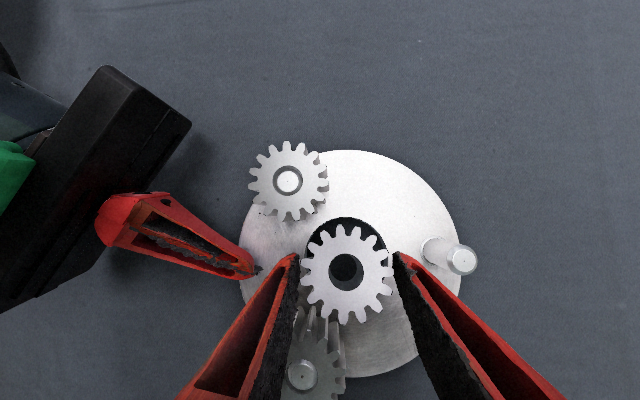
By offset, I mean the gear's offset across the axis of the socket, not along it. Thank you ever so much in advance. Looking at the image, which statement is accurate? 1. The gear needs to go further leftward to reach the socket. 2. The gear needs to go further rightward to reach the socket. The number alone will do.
2
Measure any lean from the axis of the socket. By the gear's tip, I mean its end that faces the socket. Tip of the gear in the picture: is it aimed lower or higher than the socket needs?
lower
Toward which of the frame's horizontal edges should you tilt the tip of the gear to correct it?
Toward the top edge
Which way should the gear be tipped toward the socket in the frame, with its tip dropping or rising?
rising
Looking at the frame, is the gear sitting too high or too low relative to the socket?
Too low
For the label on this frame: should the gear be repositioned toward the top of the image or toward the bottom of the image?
Top
